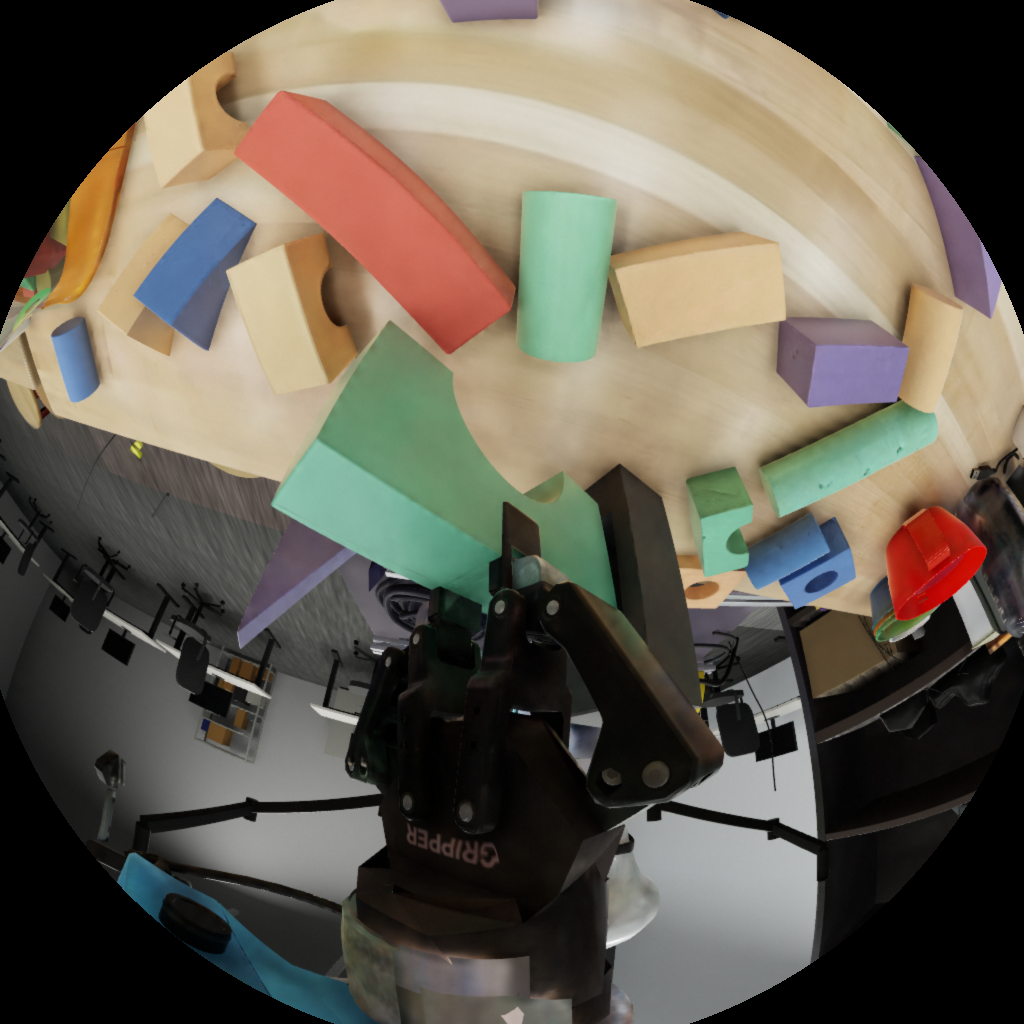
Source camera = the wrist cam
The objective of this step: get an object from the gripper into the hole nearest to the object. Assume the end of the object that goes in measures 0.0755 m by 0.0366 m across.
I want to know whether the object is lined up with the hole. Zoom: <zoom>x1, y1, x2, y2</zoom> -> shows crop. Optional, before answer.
<zoom>250, 290, 710, 750</zoom>
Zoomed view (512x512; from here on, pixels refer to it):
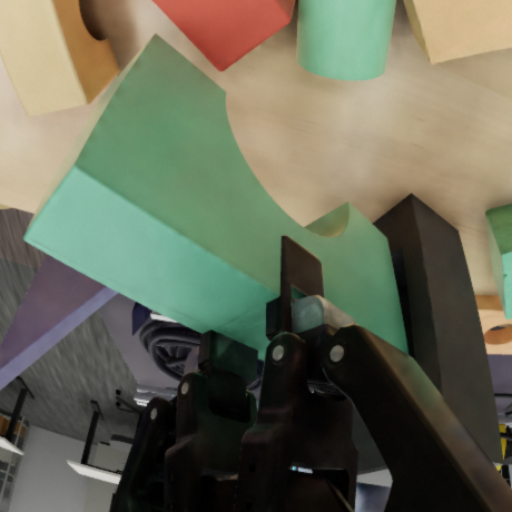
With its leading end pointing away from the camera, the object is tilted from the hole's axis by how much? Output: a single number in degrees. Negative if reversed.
+13
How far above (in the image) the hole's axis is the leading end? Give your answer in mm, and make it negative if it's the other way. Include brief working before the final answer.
Leading end at (368, 312), hole at (381, 319)
Gap along the axis ≈ 10.0 mm
Pushed straight in, it lands at (381, 319)
Its miss has a component of 0.6 px toward the top of the picture
Scale that way ≈ 1.97 px/mm
Offset = 0.6 / 1.97 = 0.3 mm
=> +0.3
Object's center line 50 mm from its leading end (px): (303, 268)
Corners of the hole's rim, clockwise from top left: (355, 278), (402, 246), (416, 375), (356, 400)
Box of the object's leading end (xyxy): [333, 238, 412, 393]
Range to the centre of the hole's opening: 21.4 cm
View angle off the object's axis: 40°
